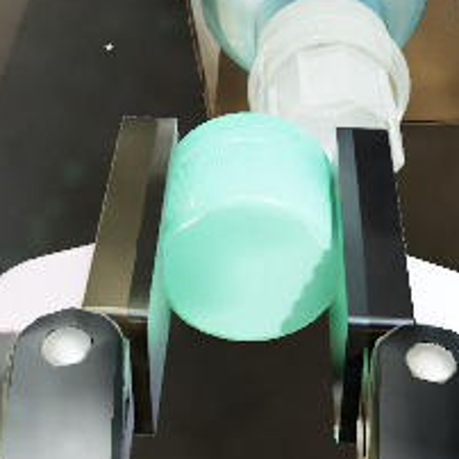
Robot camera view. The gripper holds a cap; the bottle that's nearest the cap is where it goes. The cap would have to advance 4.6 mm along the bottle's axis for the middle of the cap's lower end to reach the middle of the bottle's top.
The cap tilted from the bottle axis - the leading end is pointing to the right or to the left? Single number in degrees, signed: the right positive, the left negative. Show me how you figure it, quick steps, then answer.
Leading end at (249, 183)
10 mm back along its center line: (248, 227)
If it were straight, that would be at (249, 223)
The difference has a component of 0.7 px to the left
At about 7.35 px/mm, that's 0.7 / 7.35 = 0.1 mm
Its rear end leans asin(0.1 / 10) = 1° that way, so its leading end points to the right
Final answer: 1

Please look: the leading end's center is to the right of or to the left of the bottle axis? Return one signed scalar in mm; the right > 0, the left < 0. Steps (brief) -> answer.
Leading end at (249, 183), bottle at (337, 150)
Gap along the axis ≈ 4.6 mm
Pushed straight on, it lands at (249, 166)
Its miss has a component of 88.9 px to the left
Scale that way ≈ 6.75 px/mm
Offset = 88.9 / 6.75 = 13.2 mm
Final answer: -13.2

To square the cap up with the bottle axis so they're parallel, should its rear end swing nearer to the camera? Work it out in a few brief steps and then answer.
If it were straight, the cap would be seen about 33° from end-on
It's seen about 36° from end-on
Its rear end leans 36 - 33 = 3° further from the camera, so its leading end points nearer to the camera
Final answer: yes

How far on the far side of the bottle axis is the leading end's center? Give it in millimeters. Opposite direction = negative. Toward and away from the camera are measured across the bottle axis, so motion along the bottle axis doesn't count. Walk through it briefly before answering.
Leading end at (249, 183), bottle at (337, 150)
Gap along the axis ≈ 4.6 mm
Pushed straight on, it lands at (249, 166)
Its miss has a component of 10.8 px further from the camera
Scale that way ≈ 5.78 px/mm
Offset = 10.8 / 5.78 = 1.9 mm
Final answer: 1.9
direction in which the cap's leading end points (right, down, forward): [0.01, -0.52, 0.86]
